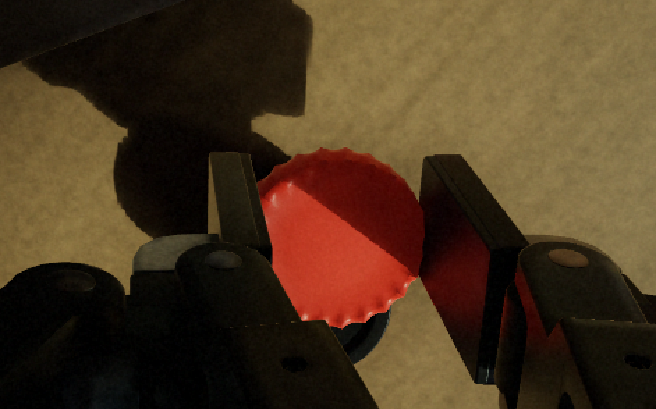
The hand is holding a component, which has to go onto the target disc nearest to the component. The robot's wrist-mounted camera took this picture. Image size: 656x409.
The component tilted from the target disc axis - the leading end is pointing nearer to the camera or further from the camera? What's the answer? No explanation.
further
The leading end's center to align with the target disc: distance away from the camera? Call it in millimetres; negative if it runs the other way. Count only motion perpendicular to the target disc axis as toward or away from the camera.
18
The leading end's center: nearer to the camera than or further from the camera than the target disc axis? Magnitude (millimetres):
nearer, 18 mm
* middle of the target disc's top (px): (304, 306)
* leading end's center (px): (328, 231)
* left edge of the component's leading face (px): (237, 238)
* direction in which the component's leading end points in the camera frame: [-0.05, -0.34, 0.94]
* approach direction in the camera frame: [0.08, -0.37, 0.92]
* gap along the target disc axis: 4 mm
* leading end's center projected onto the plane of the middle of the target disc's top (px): (327, 219)
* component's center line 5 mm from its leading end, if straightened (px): (329, 245)
